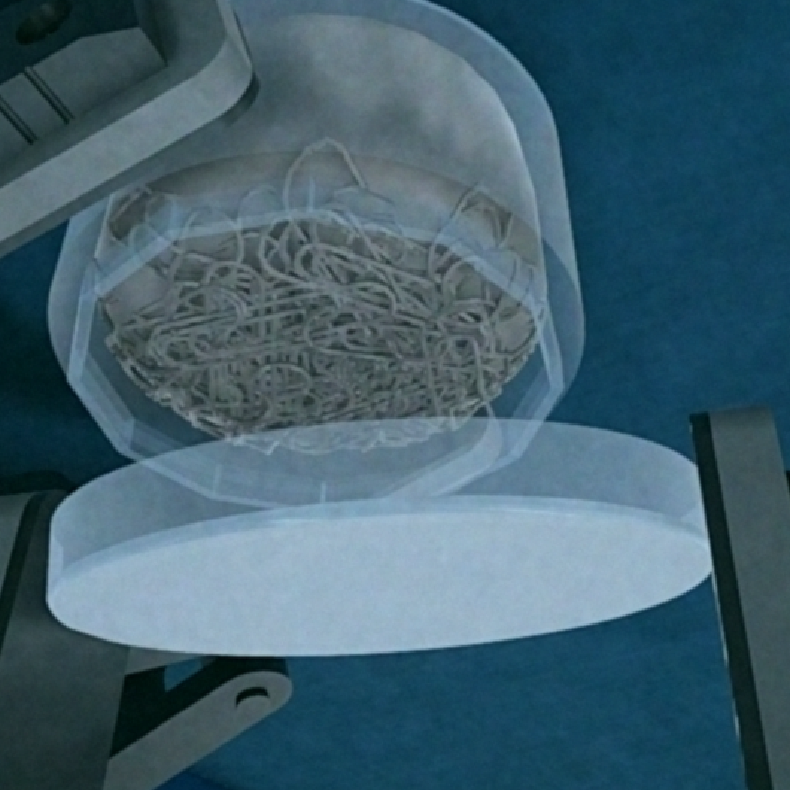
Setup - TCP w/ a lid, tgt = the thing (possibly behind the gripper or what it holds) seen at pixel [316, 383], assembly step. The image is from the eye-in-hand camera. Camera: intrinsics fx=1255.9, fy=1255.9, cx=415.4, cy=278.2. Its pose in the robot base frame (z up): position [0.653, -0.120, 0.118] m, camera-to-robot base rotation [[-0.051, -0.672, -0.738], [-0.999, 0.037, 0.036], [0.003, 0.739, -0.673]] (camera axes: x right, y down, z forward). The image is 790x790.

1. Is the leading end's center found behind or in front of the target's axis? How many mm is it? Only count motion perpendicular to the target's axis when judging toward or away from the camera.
in front, 6 mm

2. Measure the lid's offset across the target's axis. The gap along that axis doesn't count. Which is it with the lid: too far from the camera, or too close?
Too close to the camera, 6 mm.

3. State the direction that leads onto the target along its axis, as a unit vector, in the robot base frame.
[0.00, 0.00, -1.00]

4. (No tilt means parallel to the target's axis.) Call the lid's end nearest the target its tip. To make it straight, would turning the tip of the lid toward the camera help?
No

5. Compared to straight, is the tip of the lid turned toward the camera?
Yes

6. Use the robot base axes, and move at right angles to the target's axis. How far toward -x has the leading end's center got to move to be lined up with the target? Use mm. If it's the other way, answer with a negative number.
5

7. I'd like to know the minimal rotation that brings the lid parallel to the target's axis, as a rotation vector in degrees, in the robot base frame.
[-3, 17, 0]

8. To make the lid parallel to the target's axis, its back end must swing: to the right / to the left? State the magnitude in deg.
left, 5 degrees

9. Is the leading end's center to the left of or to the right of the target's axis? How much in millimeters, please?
right, 7 mm

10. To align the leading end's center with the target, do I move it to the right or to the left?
left
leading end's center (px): [382, 524]
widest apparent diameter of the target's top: 494 px
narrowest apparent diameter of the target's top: 303 px
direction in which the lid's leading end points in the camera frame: [-0.07, -0.90, 0.43]
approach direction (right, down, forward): [0.00, -0.74, 0.67]

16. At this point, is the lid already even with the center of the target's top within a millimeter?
no
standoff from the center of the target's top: 21 mm
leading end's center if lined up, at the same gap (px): [306, 553]
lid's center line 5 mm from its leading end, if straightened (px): [381, 572]
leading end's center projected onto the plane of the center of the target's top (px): [385, 352]
